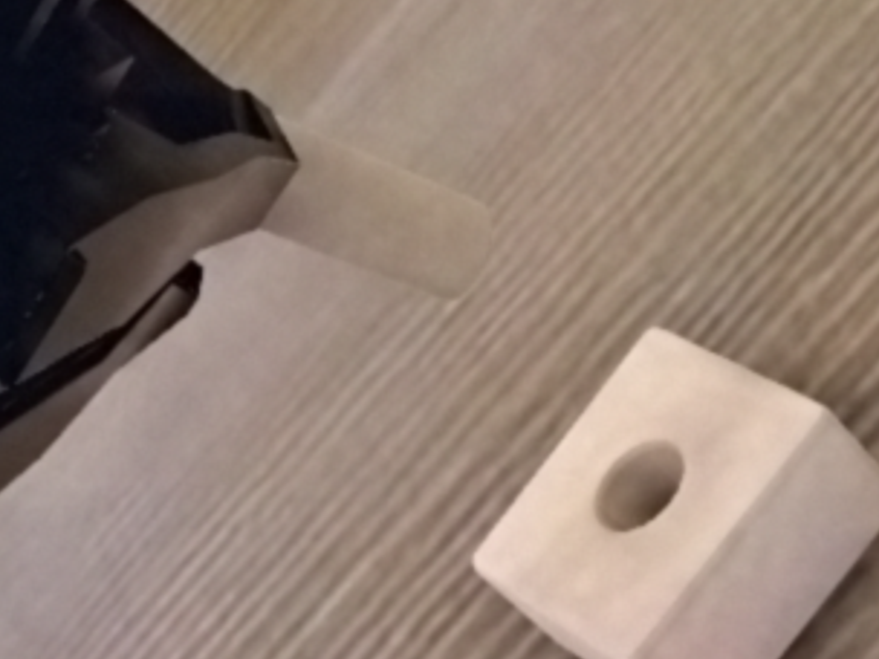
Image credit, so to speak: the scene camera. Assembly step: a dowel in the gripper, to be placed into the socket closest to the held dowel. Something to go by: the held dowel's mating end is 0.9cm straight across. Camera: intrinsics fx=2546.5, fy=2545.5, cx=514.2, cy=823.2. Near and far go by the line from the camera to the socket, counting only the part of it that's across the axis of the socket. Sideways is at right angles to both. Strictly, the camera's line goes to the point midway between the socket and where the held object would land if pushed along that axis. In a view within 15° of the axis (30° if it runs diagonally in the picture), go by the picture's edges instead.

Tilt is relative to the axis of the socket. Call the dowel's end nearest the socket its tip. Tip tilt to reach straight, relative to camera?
2° away from the camera.
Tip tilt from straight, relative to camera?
2° toward the camera.
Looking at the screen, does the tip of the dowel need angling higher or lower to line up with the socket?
Lower
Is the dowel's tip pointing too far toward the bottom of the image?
No
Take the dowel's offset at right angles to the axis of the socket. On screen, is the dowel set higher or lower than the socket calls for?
higher
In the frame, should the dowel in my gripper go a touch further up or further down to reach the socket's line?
down
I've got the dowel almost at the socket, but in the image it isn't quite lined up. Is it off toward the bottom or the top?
top
